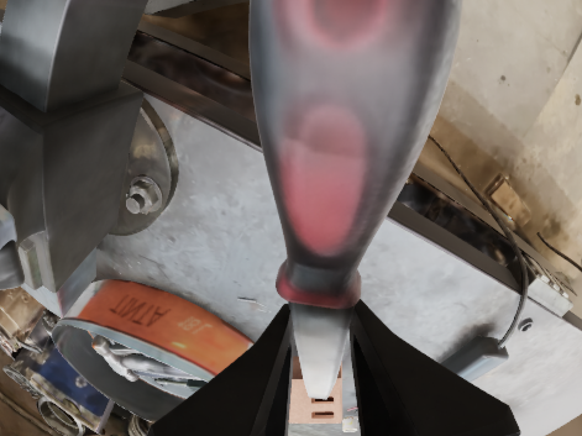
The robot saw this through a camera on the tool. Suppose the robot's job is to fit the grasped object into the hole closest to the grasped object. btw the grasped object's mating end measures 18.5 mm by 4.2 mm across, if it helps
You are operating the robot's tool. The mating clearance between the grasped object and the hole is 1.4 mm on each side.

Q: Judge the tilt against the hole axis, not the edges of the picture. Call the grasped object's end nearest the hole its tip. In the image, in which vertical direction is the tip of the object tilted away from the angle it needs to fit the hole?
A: Down
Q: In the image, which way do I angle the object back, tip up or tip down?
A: Tip up
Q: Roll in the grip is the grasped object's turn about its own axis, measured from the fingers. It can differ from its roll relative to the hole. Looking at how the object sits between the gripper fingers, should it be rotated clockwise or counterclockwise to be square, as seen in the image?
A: Counterclockwise
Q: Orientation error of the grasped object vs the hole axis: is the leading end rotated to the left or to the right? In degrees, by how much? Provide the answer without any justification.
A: left, 7.1°
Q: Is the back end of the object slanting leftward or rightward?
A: It slants rightward.
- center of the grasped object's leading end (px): [318, 396]
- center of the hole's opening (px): [322, 400]
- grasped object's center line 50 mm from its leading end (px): [318, 386]
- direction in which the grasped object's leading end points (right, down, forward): [0.01, 0.75, 0.66]
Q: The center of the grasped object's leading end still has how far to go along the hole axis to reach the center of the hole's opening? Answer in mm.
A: Hard to tell from nearly end-on: about 0 to 29 mm. A look from the side would help.
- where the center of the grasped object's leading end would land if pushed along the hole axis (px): [319, 395]
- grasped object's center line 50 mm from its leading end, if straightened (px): [310, 400]
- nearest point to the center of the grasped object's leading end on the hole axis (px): [320, 401]
